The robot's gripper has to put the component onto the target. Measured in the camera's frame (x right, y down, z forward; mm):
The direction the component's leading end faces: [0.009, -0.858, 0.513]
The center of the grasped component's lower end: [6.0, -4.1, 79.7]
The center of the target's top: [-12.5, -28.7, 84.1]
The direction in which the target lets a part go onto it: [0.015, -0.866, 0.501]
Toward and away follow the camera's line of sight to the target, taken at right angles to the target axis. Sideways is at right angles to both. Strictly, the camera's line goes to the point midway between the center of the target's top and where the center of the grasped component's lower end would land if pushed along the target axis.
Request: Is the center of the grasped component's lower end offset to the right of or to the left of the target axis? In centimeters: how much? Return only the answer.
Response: 1.94 cm right
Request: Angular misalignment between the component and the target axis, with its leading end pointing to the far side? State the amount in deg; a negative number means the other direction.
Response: 1
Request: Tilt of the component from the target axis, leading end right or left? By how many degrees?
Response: 0 degrees
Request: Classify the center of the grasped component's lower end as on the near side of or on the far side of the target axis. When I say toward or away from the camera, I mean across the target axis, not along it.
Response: Far side
